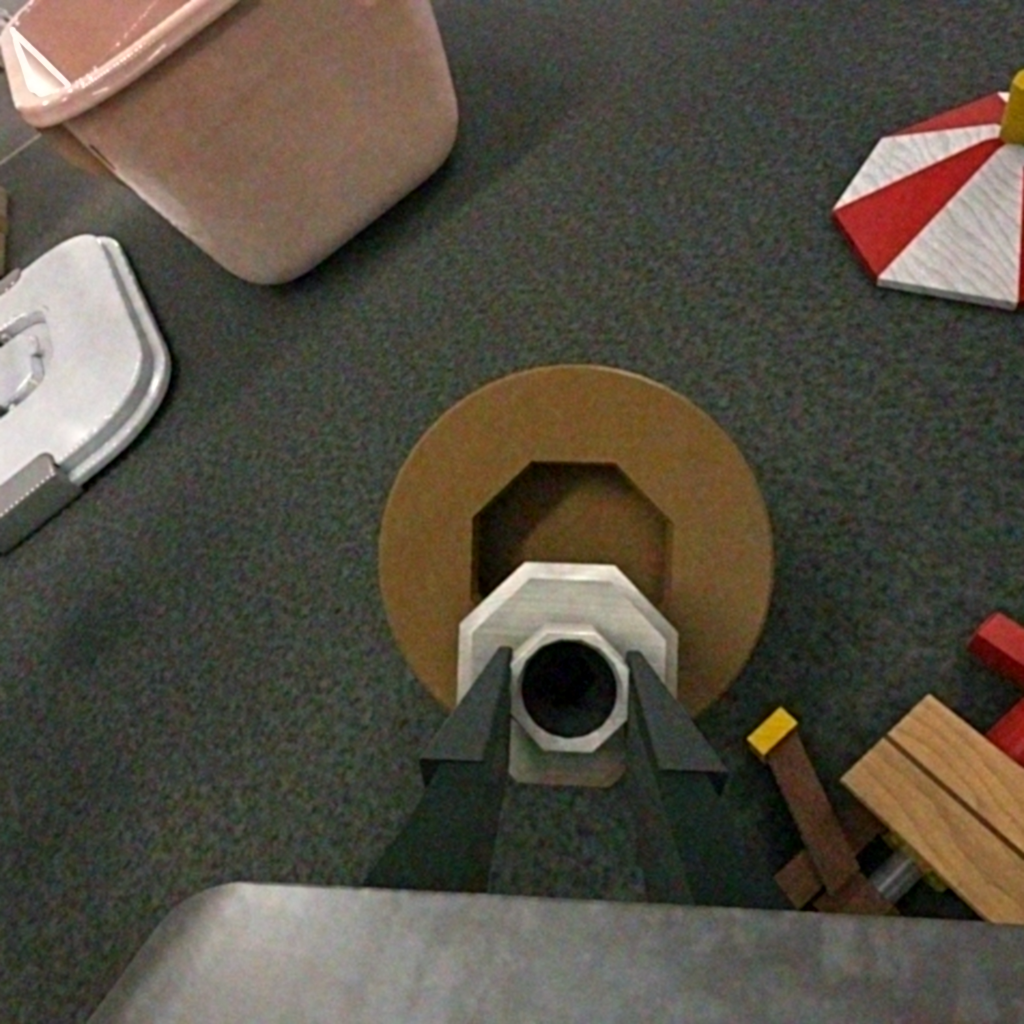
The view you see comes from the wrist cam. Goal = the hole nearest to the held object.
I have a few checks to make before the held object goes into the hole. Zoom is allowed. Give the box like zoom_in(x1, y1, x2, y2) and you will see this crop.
zoom_in(250, 470, 800, 1020)
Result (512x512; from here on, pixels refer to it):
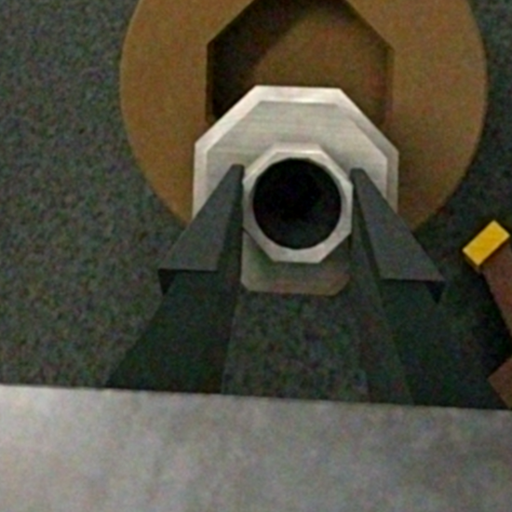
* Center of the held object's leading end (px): [293, 184]

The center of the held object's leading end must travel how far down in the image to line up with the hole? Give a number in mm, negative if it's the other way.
-22

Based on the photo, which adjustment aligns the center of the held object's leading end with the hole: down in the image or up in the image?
Up
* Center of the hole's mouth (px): [298, 85]

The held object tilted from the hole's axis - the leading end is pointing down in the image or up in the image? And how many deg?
3.3° down

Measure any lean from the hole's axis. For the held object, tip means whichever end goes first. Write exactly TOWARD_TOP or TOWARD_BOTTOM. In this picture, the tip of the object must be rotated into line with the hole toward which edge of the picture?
TOWARD_TOP

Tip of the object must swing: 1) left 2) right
2

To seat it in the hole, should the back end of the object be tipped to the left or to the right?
left

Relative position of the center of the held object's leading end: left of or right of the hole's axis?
Left
